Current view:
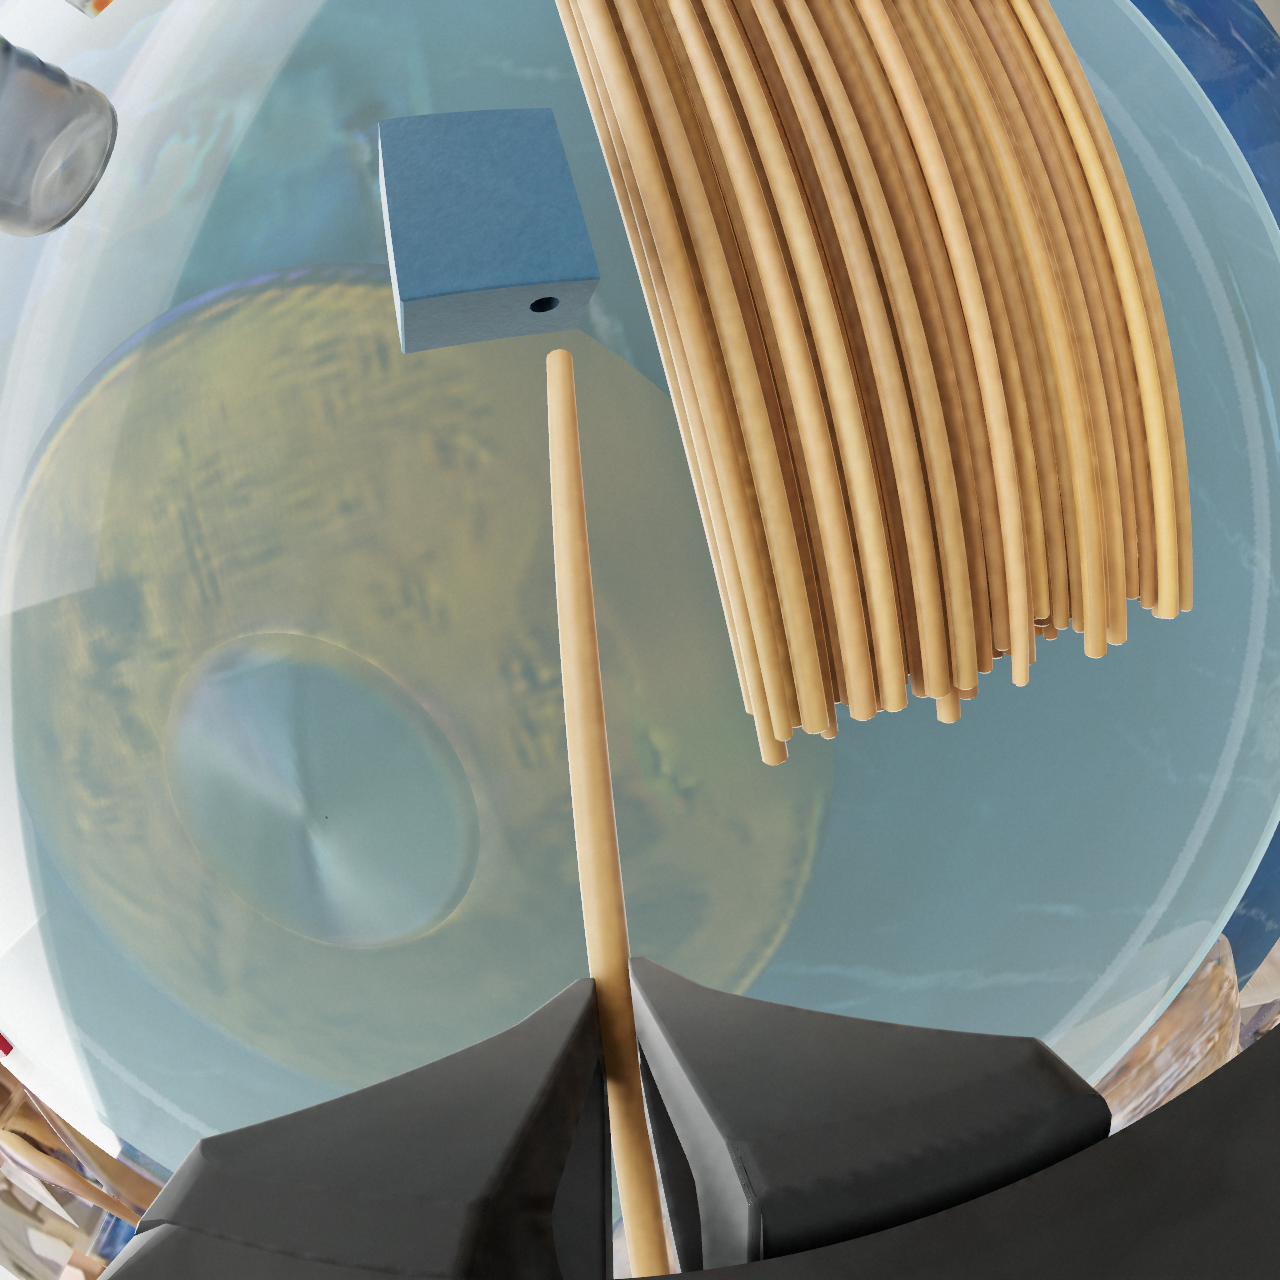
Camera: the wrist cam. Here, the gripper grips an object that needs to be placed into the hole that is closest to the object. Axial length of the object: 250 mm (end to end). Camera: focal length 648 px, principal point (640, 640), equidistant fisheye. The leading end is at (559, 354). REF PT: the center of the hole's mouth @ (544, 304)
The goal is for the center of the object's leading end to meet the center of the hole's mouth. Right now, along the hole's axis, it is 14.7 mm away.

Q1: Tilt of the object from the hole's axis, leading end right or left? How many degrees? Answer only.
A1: 8° right
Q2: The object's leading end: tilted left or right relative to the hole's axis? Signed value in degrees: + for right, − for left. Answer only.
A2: 8
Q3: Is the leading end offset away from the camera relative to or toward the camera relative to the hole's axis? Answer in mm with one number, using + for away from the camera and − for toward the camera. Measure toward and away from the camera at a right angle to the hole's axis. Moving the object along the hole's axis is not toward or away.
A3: -4.1
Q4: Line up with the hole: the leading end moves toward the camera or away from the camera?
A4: away
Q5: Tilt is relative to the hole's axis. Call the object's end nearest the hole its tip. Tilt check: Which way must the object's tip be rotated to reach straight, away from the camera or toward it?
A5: The tip must be rotated 17° toward the camera.
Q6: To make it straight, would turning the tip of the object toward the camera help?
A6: Yes
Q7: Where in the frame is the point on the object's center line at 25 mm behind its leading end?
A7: (565, 456)
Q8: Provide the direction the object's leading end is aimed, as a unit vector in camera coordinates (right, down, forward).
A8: [-0.10, -0.96, 0.26]
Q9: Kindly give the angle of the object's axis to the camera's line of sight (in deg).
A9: 49
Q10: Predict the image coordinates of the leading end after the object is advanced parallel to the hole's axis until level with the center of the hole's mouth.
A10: (544, 295)
